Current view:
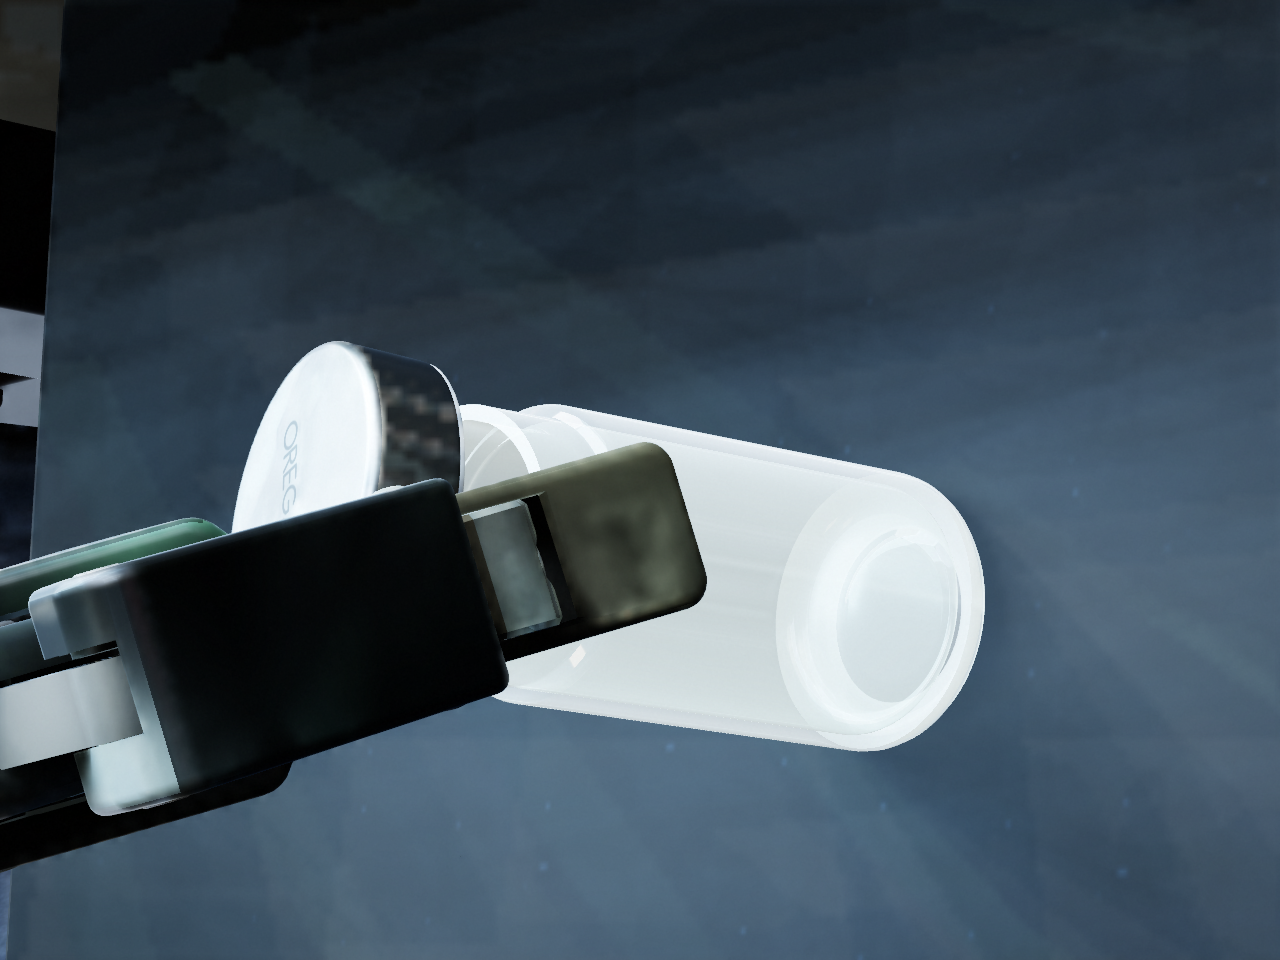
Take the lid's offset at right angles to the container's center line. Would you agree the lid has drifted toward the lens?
Yes
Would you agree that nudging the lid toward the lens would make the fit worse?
Yes
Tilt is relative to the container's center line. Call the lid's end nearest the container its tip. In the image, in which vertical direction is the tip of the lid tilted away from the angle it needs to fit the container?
Down
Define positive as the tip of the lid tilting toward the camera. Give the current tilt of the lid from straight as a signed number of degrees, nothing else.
15
